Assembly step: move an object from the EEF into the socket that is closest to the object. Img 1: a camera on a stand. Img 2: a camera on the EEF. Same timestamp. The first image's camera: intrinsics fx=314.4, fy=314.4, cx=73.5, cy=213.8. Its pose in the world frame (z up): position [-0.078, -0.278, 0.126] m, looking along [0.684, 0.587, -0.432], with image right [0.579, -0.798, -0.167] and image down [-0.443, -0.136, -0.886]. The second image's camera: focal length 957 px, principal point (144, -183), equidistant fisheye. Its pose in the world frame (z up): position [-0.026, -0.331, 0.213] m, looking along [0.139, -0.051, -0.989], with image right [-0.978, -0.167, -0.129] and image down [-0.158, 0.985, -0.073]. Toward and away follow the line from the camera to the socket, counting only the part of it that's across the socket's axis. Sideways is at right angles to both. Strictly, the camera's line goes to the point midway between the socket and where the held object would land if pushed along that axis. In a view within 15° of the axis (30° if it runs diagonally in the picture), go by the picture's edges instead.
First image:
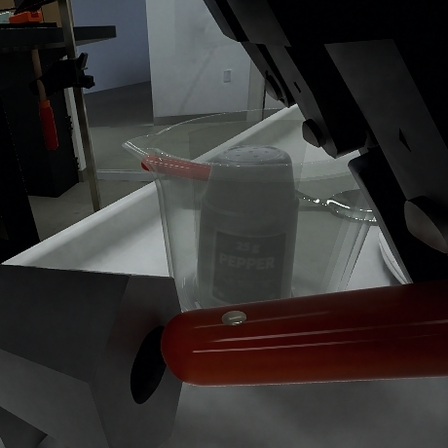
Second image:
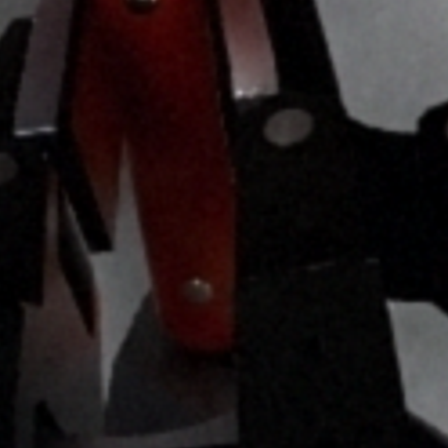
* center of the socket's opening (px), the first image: (151, 362)
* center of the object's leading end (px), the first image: (162, 347)
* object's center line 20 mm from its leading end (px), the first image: (261, 340)
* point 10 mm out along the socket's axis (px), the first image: (197, 374)
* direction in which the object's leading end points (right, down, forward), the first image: [-0.84, 0.27, 0.46]
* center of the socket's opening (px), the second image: (239, 346)
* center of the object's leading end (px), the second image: (218, 341)
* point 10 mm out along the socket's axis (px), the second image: (250, 301)
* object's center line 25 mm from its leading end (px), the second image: (196, 225)
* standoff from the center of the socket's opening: 1 mm
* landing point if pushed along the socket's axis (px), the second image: (217, 346)
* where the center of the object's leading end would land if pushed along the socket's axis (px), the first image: (157, 346)
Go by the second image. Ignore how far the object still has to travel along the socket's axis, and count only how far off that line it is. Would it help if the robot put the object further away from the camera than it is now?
Yes
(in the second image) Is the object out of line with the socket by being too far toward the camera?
Yes
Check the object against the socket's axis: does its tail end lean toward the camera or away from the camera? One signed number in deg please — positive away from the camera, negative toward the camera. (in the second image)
-7
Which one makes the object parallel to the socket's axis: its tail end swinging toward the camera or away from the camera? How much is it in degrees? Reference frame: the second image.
7 deg away
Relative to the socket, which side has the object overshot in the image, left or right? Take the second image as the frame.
Left
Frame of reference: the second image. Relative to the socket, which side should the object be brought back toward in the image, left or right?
Right
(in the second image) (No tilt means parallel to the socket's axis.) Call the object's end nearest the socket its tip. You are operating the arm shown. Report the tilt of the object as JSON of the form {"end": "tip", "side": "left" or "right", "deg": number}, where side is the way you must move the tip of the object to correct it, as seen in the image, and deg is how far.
{"end": "tip", "side": "left", "deg": 17}
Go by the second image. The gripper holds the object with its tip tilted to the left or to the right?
The tip is tilted to the right.
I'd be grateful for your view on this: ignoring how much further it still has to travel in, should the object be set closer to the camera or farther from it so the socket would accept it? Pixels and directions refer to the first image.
closer
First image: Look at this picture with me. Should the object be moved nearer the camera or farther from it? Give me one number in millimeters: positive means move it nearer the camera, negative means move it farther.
+2 mm
